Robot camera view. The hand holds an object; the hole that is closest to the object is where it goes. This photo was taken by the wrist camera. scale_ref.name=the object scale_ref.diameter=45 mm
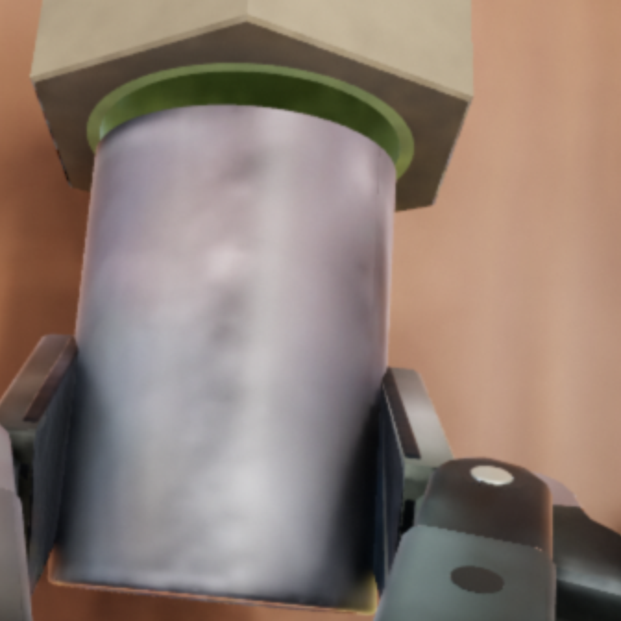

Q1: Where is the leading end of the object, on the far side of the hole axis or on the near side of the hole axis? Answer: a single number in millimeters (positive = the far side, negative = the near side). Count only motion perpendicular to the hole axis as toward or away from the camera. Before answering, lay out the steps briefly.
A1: Leading end at (244, 170), hole at (248, 149)
Gap along the axis ≈ 5.3 mm
Pushed straight in, it lands at (246, 138)
Its miss has a component of 10.1 px to the near side
Scale that way ≈ 2.99 px/mm
Offset = 10.1 / 2.99 = 3.4 mm
Answer: -3.4

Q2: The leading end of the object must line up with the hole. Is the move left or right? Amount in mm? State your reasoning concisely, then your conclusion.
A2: Leading end at (244, 170), hole at (248, 149)
Gap along the axis ≈ 5.3 mm
Pushed straight in, it lands at (246, 138)
Its miss has a component of 2.6 px left
Scale that way ≈ 6.5 px/mm
Offset = 2.6 / 6.5 = 0.4 mm
Answer: right, 0.4 mm
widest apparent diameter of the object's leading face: 299 px
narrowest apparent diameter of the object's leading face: 117 px
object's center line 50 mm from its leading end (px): (216, 511)
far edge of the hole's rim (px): (244, 209)
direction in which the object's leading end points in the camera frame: [0.09, -0.93, 0.35]
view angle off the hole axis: 63°
